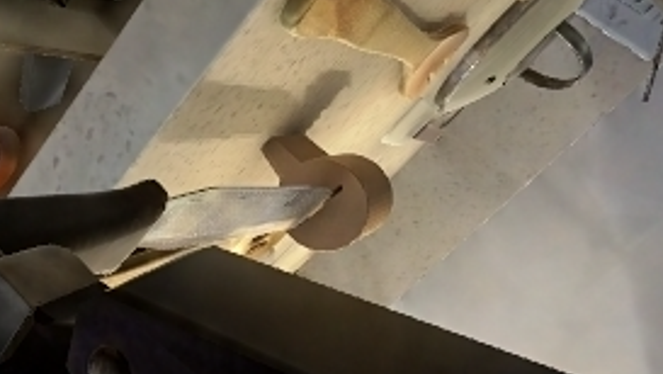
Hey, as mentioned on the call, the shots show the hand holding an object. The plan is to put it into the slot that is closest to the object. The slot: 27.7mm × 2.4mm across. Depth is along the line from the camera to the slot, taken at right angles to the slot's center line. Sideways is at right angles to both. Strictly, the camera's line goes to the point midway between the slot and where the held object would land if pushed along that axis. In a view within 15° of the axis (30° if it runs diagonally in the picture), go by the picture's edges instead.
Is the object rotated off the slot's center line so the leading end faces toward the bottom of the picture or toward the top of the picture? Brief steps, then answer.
Leading end at (317, 206)
50 mm back along its center line: (274, 214)
If it were straight, that would be at (276, 220)
The difference has a component of 6.4 px toward the top of the picture
At about 2.54 px/mm, that's 6.4 / 2.54 = 2.5 mm
Its back end leans asin(2.5 / 50) = 3° that way, so its leading end points toward the bottom of the picture
Answer: Down
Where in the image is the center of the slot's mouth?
(319, 205)
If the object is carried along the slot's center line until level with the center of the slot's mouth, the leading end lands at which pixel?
(319, 205)
